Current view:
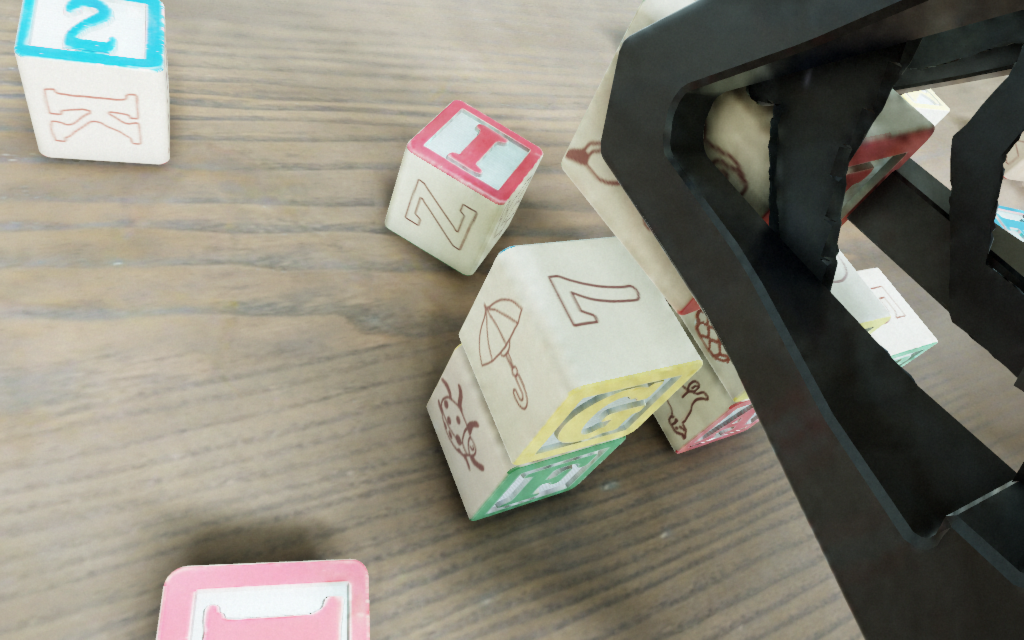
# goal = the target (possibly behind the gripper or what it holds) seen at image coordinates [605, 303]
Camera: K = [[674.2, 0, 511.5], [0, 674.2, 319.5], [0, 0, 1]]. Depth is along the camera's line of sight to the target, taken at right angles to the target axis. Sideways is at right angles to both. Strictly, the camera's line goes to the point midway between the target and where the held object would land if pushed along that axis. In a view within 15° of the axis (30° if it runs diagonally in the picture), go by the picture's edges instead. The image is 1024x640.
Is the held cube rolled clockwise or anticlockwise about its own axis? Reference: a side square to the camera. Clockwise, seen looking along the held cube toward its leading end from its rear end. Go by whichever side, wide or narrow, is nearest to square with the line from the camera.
clockwise
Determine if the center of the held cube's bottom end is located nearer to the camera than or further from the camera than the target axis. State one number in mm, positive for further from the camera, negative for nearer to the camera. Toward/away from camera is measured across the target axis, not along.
1.7
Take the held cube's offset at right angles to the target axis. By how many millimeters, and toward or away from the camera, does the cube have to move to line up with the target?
1.7 mm toward the camera.
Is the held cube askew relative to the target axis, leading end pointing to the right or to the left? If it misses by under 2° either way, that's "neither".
neither
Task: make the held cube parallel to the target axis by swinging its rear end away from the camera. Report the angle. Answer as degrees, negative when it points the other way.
-1
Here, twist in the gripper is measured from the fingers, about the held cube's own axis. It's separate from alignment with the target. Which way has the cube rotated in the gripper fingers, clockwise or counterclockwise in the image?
Counterclockwise
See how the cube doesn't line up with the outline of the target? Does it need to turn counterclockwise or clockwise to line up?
clockwise
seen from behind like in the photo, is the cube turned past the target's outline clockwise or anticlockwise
anticlockwise
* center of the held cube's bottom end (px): (677, 223)
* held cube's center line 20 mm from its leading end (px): (753, 121)
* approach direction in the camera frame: [-0.34, 0.57, 0.75]
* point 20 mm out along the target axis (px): (662, 228)
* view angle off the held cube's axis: 56°
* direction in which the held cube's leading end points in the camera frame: [-0.33, 0.59, 0.74]
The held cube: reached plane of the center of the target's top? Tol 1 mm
no
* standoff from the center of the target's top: 21.1 mm
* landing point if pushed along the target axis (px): (616, 303)
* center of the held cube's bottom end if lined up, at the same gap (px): (665, 223)
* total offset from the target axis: 2.3 mm
